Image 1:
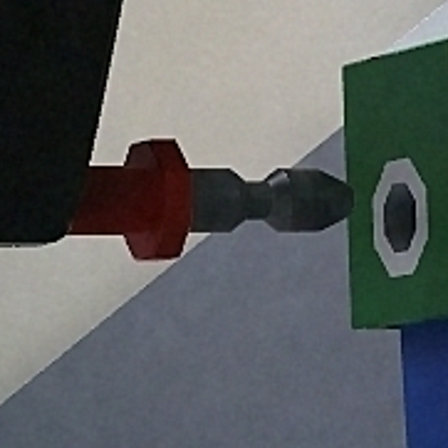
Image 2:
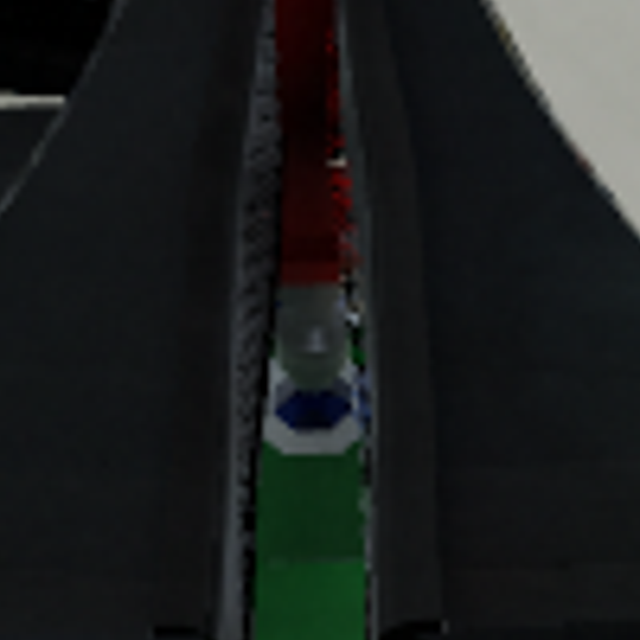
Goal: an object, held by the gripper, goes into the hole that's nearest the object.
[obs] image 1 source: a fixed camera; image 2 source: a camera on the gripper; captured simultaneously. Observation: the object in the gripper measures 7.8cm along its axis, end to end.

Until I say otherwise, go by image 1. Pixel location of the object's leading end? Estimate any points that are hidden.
[349, 200]

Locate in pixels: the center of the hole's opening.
[400, 217]

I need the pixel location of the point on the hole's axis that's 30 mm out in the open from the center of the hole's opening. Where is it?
[110, 215]

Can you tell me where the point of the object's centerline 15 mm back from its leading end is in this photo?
[204, 200]

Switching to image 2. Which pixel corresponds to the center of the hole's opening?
[312, 400]

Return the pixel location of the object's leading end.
[313, 378]

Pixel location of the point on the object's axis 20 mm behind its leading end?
[308, 217]

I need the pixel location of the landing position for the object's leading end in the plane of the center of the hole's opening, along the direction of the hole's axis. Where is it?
[315, 415]

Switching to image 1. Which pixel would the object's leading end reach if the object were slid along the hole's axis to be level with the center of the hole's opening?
[399, 200]

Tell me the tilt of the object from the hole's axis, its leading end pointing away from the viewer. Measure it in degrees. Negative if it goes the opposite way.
-0.8

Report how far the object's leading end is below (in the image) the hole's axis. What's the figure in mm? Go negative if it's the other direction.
-1.6

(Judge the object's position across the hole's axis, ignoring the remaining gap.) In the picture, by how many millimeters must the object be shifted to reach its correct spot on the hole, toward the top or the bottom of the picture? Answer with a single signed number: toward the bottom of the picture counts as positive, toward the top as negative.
+1.6 mm

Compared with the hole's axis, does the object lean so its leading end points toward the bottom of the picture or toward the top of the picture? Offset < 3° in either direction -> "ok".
ok
